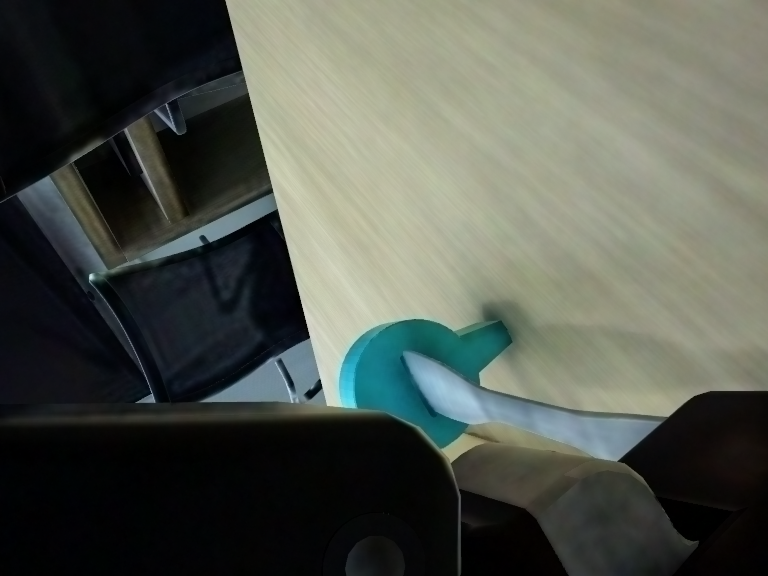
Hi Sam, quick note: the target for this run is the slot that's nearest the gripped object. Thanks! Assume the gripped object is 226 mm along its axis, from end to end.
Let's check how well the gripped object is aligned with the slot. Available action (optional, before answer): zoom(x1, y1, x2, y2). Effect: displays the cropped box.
zoom(330, 250, 540, 460)
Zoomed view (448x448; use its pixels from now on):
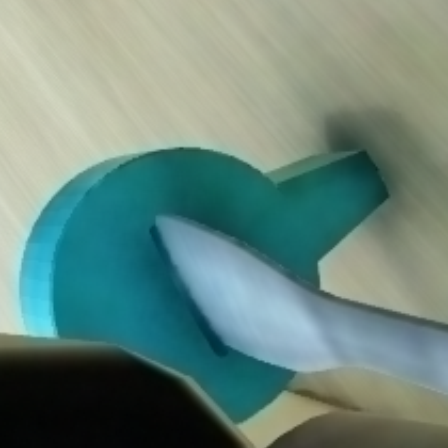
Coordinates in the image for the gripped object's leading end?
[181, 273]
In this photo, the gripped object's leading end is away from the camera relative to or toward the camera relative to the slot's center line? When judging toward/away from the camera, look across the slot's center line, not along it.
toward
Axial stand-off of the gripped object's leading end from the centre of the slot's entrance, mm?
2.9 mm
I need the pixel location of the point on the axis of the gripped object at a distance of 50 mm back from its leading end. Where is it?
[311, 312]
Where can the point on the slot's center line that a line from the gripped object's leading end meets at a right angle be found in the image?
[195, 291]
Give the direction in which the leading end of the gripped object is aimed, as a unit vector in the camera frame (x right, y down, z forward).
[-0.27, 0.04, 0.96]
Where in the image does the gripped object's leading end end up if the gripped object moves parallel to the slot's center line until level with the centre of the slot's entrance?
[175, 272]
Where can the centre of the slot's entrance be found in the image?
[189, 291]
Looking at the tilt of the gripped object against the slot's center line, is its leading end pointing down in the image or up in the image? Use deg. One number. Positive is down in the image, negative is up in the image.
-3
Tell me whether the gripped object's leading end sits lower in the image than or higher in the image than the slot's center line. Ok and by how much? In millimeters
higher, 2.5 mm
